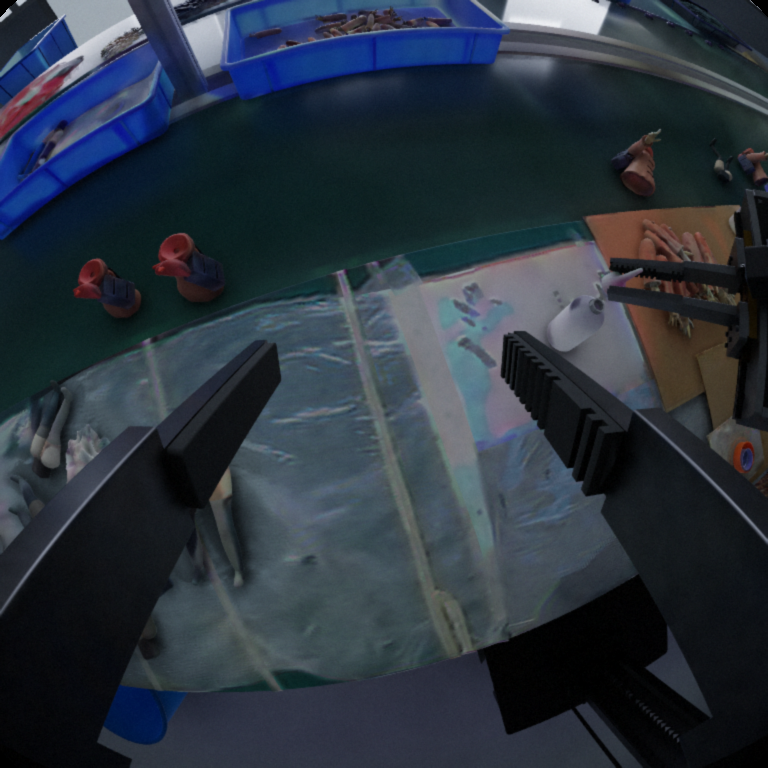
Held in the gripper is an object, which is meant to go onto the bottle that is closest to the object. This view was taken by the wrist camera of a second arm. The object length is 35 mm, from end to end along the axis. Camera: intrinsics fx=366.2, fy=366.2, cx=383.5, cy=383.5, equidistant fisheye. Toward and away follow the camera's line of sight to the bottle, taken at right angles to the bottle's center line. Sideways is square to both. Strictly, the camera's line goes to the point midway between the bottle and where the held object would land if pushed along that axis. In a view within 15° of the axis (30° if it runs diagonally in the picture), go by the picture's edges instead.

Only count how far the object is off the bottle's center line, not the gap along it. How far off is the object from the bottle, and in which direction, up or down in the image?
6.9 mm up
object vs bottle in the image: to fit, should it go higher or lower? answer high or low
low
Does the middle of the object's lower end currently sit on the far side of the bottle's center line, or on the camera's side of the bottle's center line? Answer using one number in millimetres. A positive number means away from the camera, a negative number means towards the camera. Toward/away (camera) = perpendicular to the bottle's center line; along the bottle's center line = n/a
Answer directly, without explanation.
-4.2
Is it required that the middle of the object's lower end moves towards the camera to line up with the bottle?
no
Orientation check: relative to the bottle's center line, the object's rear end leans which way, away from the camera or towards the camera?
away
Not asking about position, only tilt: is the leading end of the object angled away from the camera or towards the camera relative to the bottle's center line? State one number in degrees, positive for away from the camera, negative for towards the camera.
-9
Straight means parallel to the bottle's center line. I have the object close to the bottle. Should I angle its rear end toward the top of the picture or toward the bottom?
Top
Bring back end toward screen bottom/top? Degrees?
Toward screen top, 8°
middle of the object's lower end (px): [608, 286]
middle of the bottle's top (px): [598, 304]
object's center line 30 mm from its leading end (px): [636, 272]
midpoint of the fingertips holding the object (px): [610, 279]
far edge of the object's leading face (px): [613, 282]
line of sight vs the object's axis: 52 degrees
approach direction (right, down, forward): [0.01, 0.17, 0.99]
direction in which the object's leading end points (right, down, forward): [-0.20, 0.12, 0.97]
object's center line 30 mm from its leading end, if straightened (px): [630, 269]
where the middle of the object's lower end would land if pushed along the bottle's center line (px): [590, 300]
